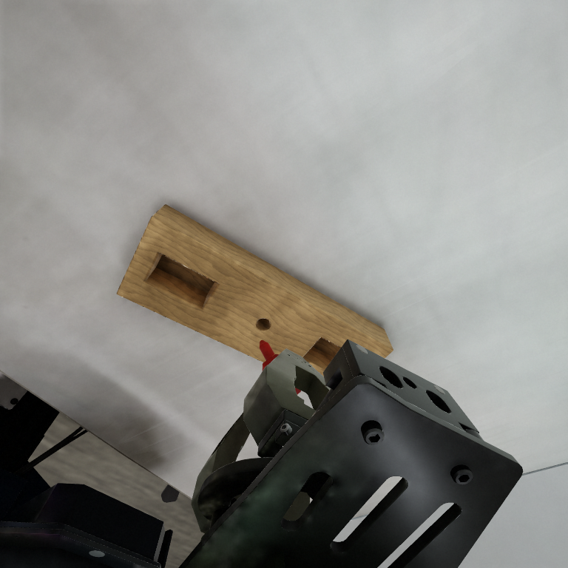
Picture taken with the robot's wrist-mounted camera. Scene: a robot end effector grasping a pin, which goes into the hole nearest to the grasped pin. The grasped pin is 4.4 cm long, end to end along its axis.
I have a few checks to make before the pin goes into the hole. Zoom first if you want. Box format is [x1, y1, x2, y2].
[210, 280, 310, 380]
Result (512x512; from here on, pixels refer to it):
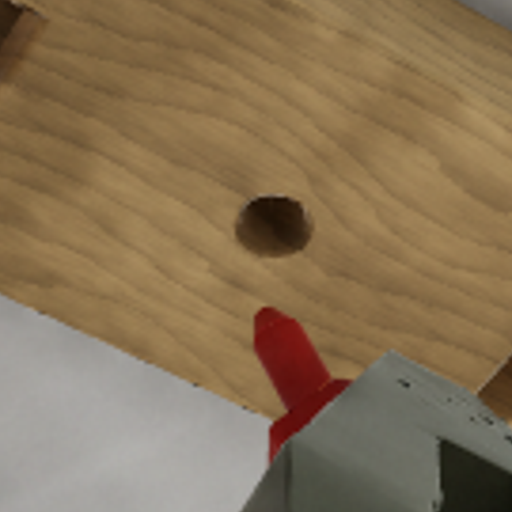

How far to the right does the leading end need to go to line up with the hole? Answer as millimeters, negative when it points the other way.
0.2

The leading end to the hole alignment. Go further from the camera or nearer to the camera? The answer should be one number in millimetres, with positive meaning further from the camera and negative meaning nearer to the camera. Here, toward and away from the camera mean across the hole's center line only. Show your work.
Leading end at (264, 314), hole at (273, 226)
Gap along the axis ≈ 13.1 mm
Pushed straight in, it lands at (269, 251)
Its miss has a component of 25.4 px further from the camera
Scale that way ≈ 5.74 px/mm
Offset = 25.4 / 5.74 = 4.4 mm
=> -4.4

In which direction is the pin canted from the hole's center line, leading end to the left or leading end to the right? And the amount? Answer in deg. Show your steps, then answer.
Leading end at (264, 314)
10 mm back along its center line: (293, 365)
If it were straight, that would be at (260, 367)
The difference has a component of 32.6 px to the right
At about 7.91 px/mm, that's 32.6 / 7.91 = 4.1 mm
Its tail end leans asin(4.1 / 10) = 24° that way, so its leading end points to the left
=> 24° left

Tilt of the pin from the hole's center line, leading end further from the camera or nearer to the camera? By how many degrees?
0°
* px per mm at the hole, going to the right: 7.3
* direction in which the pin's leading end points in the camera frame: [-0.42, -0.50, 0.76]
